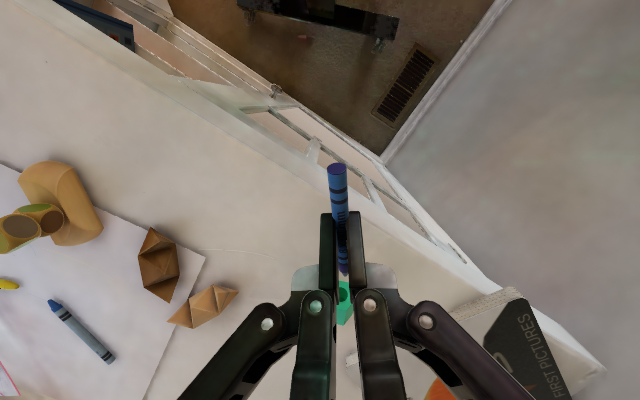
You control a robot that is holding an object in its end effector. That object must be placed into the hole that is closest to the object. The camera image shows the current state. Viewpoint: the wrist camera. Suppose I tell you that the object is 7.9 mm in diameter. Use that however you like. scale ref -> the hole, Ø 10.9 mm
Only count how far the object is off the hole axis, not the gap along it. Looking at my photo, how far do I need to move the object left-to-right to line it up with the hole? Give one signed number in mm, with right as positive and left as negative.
-1.7 mm
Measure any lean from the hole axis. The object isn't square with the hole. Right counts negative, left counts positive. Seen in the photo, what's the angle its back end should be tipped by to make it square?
-6°
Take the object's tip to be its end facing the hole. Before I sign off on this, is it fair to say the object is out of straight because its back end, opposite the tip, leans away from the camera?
Yes
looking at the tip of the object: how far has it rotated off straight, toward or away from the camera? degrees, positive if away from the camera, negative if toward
-5°
